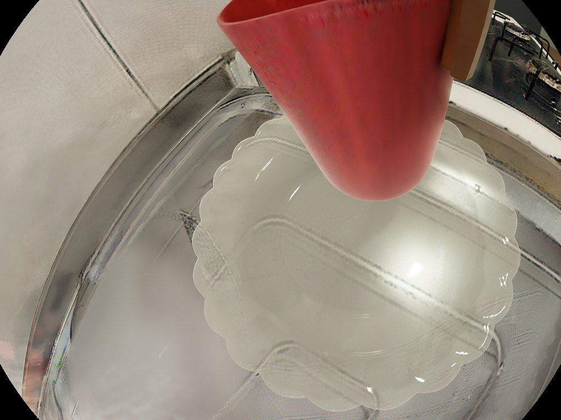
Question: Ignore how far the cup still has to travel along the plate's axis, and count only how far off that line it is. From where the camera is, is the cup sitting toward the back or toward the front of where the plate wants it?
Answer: back
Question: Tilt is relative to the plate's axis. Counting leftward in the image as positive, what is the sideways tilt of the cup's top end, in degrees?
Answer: 7°
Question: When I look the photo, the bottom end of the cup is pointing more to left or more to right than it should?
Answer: right
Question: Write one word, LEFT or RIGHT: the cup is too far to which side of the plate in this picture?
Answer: RIGHT
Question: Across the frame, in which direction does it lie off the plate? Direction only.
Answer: right
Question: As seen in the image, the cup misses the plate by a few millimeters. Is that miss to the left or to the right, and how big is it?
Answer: To the right, 4.8 mm
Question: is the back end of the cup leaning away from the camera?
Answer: no
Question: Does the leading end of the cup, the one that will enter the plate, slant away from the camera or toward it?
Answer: away
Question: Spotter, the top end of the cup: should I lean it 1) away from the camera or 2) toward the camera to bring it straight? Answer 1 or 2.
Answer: 1
